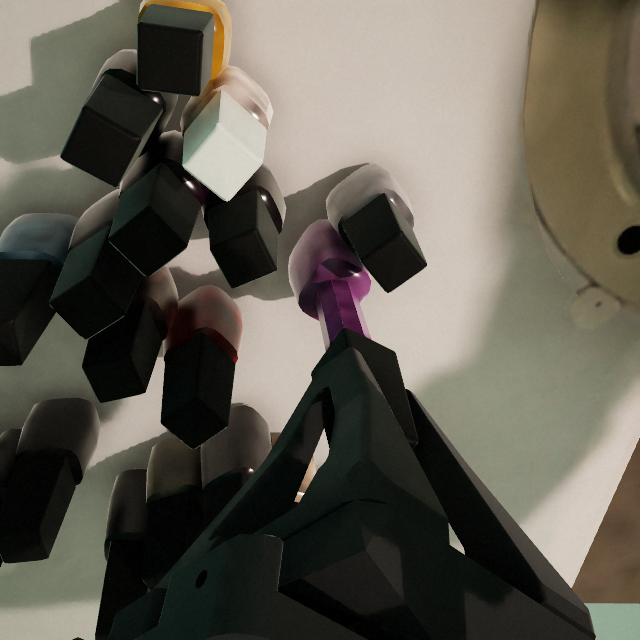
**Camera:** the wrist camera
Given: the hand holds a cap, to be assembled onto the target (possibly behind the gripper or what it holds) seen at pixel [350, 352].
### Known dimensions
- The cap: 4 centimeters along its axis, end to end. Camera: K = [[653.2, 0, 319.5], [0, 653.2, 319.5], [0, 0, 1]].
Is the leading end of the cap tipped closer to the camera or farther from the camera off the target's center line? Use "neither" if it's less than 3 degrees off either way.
neither

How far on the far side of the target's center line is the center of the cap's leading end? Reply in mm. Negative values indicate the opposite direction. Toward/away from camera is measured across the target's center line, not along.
-2

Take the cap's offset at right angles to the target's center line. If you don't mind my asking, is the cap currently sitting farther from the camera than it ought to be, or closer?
closer

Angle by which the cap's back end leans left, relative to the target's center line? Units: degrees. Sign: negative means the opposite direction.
0

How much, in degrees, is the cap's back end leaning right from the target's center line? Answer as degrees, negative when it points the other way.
0

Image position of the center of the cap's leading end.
(353, 363)

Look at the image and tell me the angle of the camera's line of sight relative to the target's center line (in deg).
34 degrees

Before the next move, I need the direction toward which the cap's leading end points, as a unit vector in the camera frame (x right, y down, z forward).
[-0.10, -0.50, 0.86]

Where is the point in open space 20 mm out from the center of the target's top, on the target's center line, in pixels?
(360, 389)

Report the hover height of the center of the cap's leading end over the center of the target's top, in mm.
9 mm

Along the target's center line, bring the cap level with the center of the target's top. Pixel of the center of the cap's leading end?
(349, 348)
